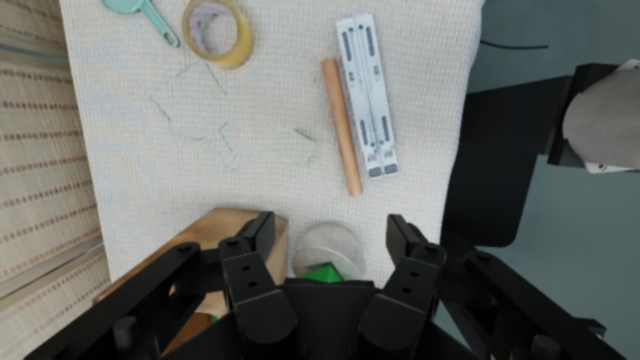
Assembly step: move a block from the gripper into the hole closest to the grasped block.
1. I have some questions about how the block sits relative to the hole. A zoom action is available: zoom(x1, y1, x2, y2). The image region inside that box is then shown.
zoom(280, 230, 380, 330)
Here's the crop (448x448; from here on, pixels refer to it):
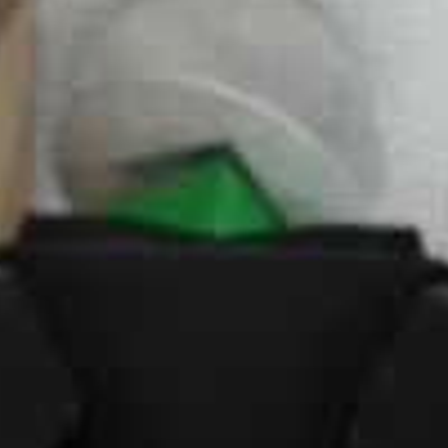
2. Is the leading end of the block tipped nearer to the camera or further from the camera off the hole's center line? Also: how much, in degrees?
5 deg further
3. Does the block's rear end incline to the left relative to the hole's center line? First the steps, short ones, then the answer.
Leading end at [200, 231]
10 mm back along its center line: [197, 252]
If it were straight, that would be at [192, 252]
The difference has a component of 4.3 px to the right
At about 2.54 px/mm, that's 4.3 / 2.54 = 1.7 mm
Its rear end leans asin(1.7 / 10) = 10° that way, so its leading end points to the left
Answer: no
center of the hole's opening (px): [206, 207]
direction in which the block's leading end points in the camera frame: [0.16, -0.46, 0.87]
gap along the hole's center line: 9.4 mm
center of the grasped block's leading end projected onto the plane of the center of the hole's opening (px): [208, 213]
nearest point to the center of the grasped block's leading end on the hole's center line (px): [198, 226]
